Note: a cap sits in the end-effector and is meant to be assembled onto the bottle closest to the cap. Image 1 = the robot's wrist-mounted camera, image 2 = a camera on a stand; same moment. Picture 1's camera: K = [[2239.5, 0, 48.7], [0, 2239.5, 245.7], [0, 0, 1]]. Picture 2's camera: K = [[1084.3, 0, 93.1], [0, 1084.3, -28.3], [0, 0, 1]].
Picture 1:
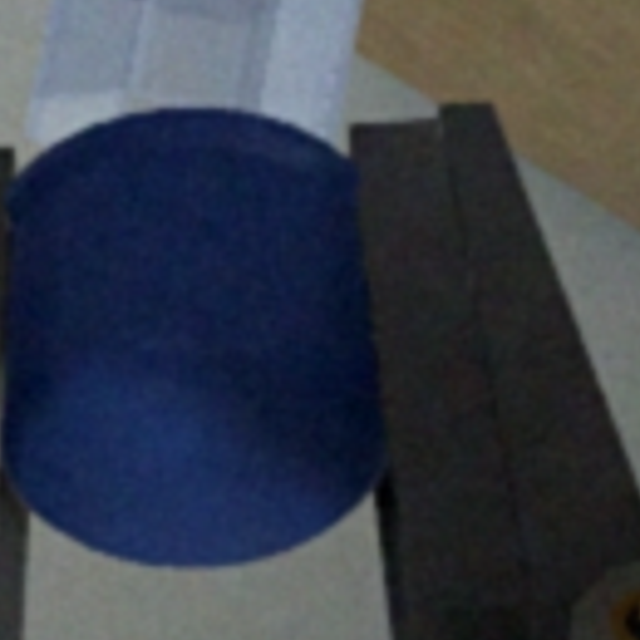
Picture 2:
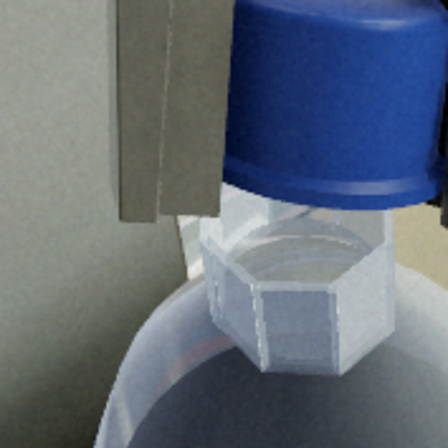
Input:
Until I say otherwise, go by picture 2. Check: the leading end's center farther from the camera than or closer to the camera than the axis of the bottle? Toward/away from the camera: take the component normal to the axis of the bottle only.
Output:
farther
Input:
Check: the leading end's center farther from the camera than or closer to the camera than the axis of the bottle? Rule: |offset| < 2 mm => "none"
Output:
none
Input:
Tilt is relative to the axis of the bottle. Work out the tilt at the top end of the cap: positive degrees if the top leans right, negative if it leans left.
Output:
+10°
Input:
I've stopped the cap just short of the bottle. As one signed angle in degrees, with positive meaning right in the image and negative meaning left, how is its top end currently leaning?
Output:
10°
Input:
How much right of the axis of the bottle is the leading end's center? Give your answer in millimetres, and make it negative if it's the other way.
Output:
2.9
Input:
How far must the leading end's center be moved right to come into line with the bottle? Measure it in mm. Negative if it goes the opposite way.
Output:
-2.9
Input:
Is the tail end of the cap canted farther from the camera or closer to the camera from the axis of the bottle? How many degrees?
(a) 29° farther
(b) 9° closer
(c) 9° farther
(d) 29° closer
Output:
a
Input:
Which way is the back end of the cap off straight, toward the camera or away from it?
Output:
Away from the camera, by 29°.
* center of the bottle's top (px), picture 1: [173, 148]
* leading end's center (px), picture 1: [187, 252]
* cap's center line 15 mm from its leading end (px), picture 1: [192, 389]
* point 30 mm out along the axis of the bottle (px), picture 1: [104, 486]
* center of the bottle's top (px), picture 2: [295, 210]
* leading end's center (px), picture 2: [312, 159]
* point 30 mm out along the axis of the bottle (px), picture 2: [281, 50]
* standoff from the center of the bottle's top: 9.1 mm
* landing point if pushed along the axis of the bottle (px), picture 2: [315, 204]
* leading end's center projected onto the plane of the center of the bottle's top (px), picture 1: [207, 151]
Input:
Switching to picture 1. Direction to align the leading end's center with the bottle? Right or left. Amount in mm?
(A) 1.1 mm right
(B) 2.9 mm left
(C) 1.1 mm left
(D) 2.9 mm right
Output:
B
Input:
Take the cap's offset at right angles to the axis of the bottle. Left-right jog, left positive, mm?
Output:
2.9 mm
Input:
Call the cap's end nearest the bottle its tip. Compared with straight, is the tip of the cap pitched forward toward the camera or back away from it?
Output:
The tip is pitched back away from the camera.
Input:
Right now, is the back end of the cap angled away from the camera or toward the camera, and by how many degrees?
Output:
Toward the camera, 29 degrees
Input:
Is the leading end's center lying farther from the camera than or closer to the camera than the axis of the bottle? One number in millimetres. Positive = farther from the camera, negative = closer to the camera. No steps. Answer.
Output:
-1.1
